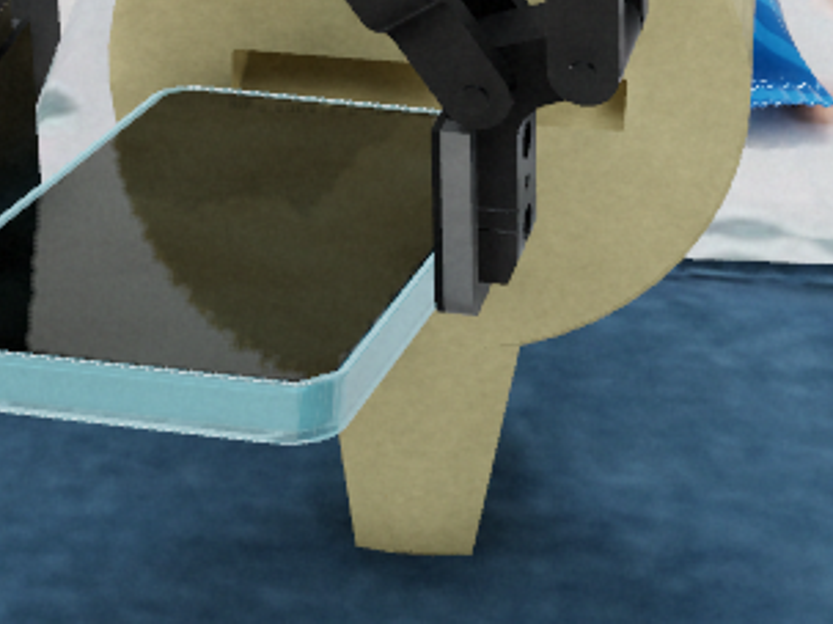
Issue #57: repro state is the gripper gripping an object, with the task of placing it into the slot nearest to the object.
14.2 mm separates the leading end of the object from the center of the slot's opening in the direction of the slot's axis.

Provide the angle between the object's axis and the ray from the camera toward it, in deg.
22
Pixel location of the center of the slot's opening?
(429, 90)
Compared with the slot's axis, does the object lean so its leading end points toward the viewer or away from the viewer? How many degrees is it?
14° away
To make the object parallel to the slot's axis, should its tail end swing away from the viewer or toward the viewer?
away
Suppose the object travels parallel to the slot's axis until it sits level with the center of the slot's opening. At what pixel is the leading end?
(362, 87)
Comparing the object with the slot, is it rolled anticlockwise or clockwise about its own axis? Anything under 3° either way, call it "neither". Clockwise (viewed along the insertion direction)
neither
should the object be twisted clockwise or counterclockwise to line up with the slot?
clockwise
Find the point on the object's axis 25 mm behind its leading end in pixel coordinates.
(318, 159)
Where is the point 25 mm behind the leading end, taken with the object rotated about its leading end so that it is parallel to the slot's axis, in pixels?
(336, 193)
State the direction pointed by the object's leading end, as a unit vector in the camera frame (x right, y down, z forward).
[0.15, -0.22, 0.96]
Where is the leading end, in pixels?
(353, 124)
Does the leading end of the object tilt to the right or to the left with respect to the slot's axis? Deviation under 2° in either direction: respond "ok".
right
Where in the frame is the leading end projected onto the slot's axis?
(421, 127)
